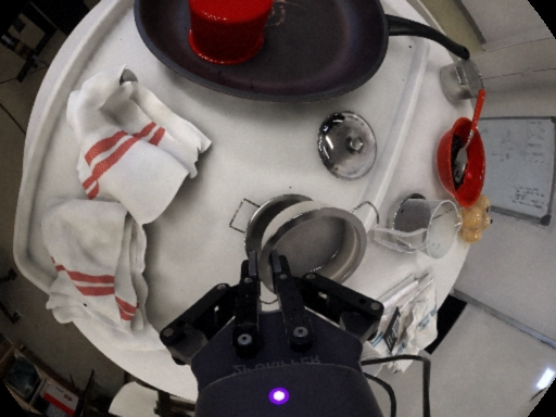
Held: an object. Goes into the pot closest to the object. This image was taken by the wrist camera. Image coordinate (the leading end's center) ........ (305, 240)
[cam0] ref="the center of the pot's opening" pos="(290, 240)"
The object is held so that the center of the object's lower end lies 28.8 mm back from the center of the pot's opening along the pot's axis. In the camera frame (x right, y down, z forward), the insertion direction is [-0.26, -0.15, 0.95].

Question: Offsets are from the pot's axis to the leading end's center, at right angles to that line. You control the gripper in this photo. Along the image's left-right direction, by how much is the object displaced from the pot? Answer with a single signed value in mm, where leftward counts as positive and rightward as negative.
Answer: -4.8 mm

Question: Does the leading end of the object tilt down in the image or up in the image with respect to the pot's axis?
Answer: Up

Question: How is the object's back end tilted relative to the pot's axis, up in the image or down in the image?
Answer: Down

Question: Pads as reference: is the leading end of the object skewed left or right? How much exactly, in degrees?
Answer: 6 degrees left

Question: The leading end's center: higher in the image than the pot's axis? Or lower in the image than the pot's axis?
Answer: Higher

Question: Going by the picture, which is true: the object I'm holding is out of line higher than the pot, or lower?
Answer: higher

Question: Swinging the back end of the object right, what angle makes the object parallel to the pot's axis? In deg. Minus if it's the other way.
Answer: 2
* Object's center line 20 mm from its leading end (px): (312, 253)
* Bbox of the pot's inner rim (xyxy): [250, 200, 326, 277]
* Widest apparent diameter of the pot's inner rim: 81 px
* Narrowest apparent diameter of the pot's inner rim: 73 px
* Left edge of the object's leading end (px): (261, 243)
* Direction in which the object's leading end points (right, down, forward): [-0.22, -0.44, 0.87]
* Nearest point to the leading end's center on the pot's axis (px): (300, 248)
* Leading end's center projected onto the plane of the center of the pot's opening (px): (295, 233)
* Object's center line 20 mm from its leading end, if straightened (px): (314, 247)
